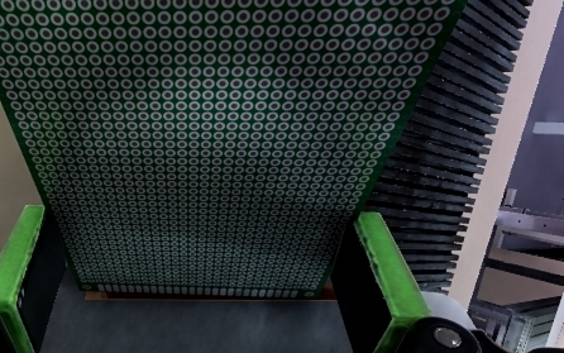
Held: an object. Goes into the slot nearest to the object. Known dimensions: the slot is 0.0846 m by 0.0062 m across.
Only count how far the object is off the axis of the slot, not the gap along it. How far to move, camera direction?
2.0 mm away from the camera.
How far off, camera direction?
2.0 mm too close to the camera.
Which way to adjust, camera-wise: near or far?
Far.
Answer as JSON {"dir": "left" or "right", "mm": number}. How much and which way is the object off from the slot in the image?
{"dir": "left", "mm": 9.4}
